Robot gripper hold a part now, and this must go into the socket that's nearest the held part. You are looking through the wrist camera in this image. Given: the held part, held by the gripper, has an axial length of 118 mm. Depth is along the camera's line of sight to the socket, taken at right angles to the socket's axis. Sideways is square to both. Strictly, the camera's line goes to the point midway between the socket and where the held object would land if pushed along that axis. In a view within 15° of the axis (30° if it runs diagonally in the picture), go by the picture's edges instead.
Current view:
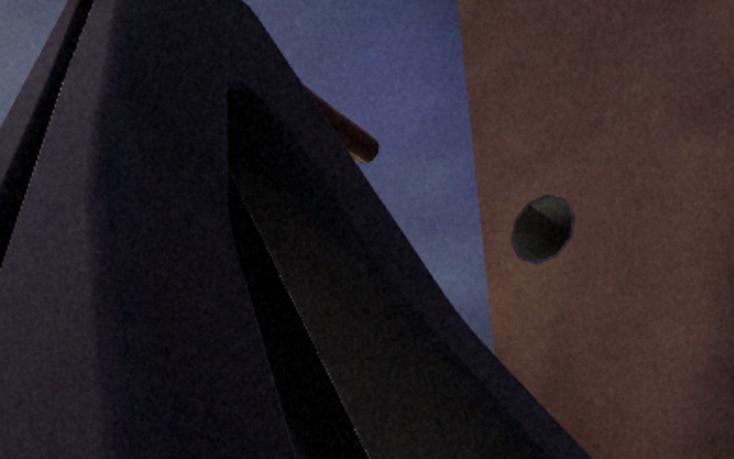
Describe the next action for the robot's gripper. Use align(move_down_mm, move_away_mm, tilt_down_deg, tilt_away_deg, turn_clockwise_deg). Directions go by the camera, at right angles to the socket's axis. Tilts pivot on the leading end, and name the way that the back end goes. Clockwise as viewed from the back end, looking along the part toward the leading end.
align(-3.7, -0.2, 0, 3, 0)
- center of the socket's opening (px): [542, 229]
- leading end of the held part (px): [368, 150]
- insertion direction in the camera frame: [0.72, 0.46, 0.52]
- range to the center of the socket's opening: 13.4 cm
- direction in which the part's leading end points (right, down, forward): [0.69, 0.44, 0.57]
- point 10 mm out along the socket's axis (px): [488, 190]
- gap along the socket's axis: 26.3 mm
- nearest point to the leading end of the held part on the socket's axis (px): [390, 120]
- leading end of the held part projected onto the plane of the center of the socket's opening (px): [521, 255]
